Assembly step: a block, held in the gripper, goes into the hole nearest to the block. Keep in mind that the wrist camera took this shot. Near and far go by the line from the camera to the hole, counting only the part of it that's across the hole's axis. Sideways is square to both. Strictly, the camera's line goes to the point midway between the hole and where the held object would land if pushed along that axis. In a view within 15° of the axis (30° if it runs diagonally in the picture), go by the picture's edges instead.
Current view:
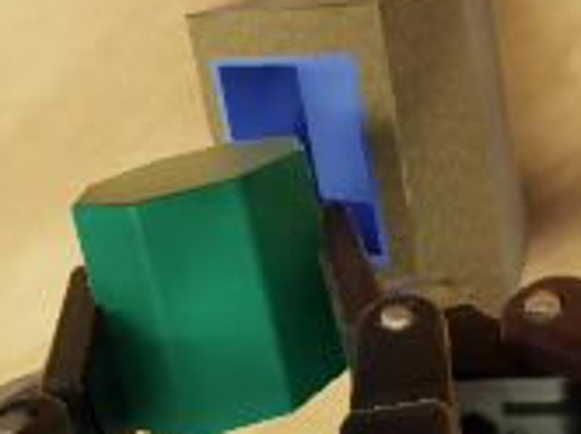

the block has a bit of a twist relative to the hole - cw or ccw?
ccw

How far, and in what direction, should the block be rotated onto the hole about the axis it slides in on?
5 degrees clockwise

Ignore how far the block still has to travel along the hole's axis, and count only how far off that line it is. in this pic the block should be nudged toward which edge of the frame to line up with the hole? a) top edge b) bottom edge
a

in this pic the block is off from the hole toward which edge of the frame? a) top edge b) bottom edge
b

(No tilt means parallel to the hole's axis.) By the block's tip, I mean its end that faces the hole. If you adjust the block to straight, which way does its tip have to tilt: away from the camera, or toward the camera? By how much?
Toward the camera, 6 degrees

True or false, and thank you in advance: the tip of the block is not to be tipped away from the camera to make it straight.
True

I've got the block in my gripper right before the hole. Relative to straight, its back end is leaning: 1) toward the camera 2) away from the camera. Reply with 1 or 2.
1

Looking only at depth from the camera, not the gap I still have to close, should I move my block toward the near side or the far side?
Toward the far side.

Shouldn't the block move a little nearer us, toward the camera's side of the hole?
No
